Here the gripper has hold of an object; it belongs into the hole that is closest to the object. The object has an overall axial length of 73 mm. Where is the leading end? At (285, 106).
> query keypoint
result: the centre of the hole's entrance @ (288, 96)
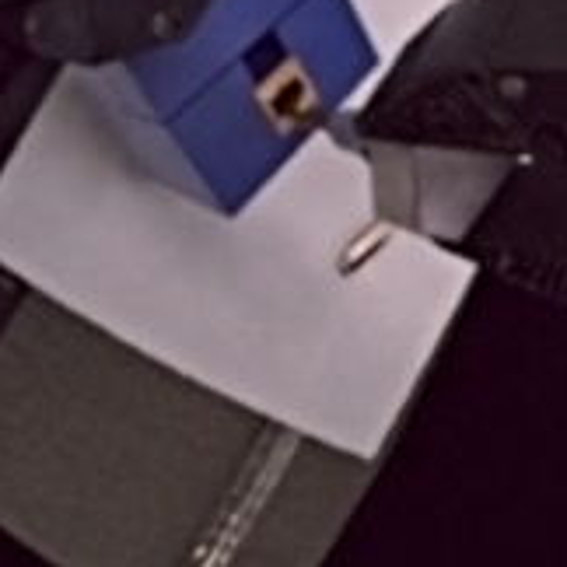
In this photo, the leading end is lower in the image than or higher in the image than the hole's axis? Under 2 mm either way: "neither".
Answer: lower
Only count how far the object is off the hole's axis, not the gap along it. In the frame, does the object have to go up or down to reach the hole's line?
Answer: It has to go up in the frame.
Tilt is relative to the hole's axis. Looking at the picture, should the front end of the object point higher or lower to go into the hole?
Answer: lower
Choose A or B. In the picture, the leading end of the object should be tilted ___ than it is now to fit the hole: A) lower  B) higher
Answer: A
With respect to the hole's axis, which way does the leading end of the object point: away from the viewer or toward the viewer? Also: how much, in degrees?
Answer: away, 2°
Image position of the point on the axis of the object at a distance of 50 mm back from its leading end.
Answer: (401, 147)
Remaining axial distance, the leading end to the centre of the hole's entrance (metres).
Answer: 0.0027 m
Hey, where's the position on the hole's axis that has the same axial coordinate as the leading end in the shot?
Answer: (294, 97)
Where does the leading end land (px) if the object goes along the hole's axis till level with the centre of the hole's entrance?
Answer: (280, 105)
